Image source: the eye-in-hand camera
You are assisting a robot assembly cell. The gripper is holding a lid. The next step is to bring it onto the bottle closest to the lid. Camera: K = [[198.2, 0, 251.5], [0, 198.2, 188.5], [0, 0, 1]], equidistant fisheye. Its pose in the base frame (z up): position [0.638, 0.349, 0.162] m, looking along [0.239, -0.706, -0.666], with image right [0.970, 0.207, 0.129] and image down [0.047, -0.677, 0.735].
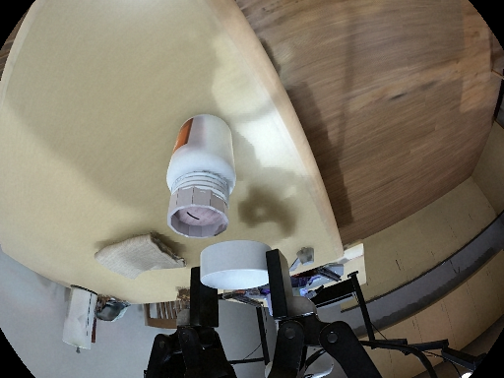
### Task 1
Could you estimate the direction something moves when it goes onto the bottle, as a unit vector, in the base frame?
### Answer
[0.00, 0.00, -1.00]
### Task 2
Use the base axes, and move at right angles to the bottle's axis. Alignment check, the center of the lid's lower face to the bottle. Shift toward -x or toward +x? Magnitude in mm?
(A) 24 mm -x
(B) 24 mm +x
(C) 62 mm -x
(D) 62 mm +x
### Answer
A
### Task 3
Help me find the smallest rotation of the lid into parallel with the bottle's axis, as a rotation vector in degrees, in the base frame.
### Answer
[-1, 1, 0]
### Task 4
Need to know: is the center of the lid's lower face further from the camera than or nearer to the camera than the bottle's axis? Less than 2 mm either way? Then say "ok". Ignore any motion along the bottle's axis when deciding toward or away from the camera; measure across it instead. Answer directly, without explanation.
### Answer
further
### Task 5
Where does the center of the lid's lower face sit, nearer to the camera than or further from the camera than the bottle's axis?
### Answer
further
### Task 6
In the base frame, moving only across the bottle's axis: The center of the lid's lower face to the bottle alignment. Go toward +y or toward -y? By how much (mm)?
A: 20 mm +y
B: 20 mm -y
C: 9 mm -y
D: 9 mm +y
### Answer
D
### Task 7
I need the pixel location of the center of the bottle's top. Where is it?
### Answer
(197, 223)
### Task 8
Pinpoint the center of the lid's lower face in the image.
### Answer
(236, 255)
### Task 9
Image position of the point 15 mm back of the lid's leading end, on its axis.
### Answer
(238, 278)
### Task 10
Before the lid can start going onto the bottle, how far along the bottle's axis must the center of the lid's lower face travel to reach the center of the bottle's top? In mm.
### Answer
17 mm
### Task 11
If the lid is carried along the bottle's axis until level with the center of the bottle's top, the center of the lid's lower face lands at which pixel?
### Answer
(234, 232)
